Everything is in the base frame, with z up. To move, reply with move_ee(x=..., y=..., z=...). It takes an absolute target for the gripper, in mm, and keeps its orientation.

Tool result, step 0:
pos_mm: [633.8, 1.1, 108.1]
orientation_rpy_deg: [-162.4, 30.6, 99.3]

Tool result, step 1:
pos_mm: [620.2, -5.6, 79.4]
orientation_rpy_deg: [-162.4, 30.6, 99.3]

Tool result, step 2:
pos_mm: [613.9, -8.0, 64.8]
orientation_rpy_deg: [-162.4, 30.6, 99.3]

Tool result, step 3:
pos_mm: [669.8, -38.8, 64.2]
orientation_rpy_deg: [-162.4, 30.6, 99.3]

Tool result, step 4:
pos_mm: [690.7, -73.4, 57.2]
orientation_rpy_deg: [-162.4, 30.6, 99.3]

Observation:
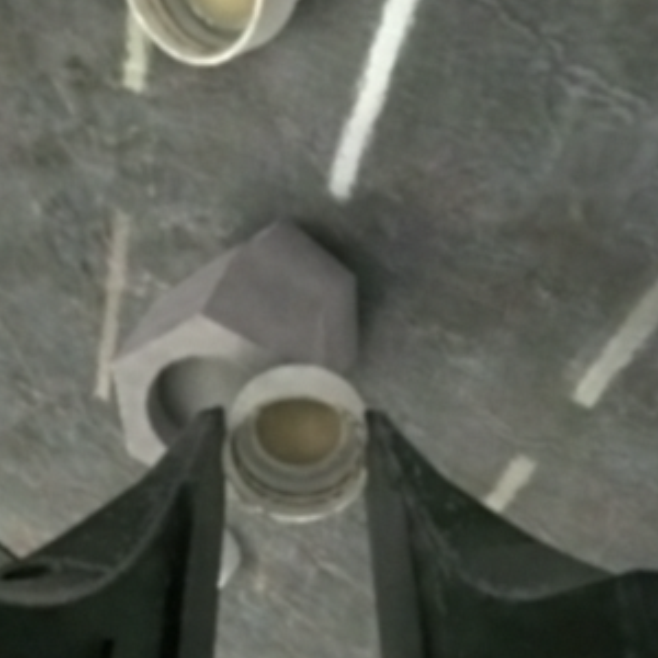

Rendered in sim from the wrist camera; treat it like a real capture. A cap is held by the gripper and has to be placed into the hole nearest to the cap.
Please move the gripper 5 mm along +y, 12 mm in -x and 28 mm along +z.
move_ee(x=678.7, y=-68.4, z=85.2)

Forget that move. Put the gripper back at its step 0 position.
move_ee(x=633.8, y=1.1, z=108.1)
